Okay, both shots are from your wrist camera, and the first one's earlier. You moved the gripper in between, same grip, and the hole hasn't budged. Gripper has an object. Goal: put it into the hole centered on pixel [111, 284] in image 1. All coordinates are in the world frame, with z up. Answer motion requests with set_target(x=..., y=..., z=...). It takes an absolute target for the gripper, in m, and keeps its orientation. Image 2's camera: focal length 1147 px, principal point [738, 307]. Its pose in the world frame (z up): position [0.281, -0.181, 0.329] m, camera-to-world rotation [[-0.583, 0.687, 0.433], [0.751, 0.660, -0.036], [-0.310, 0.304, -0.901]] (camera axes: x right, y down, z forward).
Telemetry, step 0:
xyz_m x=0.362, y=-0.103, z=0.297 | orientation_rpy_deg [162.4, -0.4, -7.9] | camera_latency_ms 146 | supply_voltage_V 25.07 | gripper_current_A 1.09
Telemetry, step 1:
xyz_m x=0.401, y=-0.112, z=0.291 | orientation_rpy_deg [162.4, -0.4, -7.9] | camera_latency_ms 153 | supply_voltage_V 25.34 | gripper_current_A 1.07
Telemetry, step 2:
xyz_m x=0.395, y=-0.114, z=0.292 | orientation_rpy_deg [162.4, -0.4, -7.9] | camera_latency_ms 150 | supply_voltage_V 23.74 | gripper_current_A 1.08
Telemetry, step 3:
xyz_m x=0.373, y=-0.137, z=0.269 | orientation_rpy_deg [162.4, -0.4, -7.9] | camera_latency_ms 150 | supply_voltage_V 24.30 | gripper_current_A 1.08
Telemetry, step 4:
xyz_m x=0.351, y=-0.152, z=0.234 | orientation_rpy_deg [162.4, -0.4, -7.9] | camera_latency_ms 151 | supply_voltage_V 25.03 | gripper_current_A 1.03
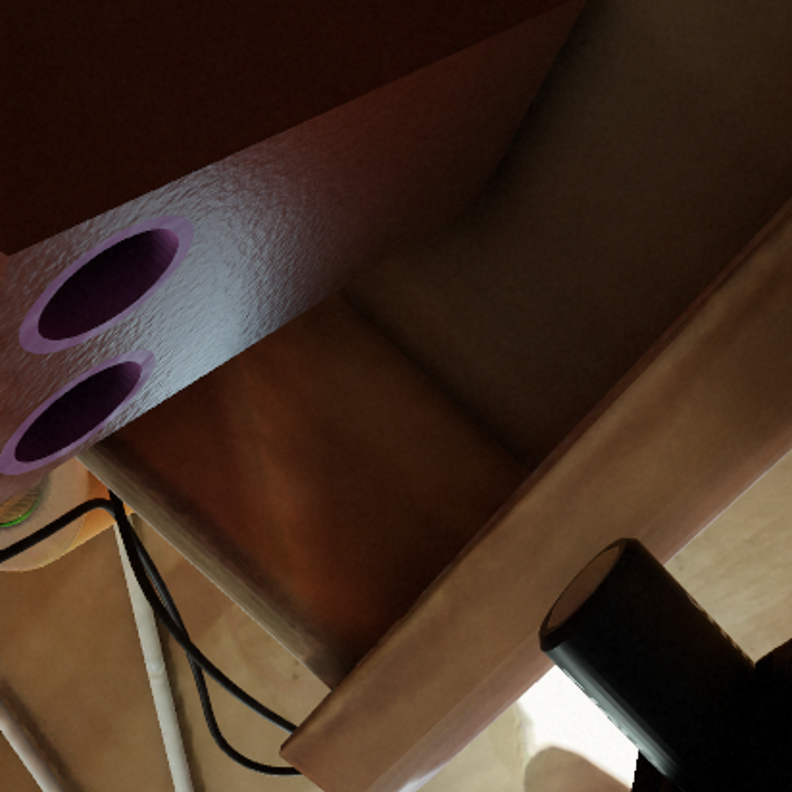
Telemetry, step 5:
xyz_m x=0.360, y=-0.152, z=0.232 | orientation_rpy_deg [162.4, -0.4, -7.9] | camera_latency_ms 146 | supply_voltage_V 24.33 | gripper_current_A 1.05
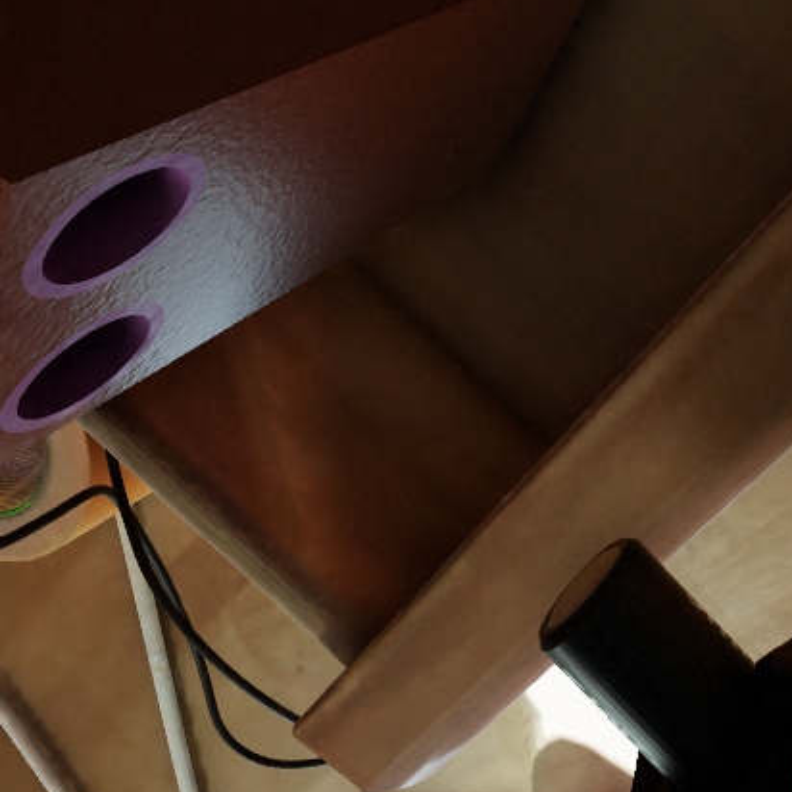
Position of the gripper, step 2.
x=0.395, y=-0.114, z=0.292

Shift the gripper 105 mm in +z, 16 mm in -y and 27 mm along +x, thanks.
set_target(x=0.387, y=-0.168, z=0.337)
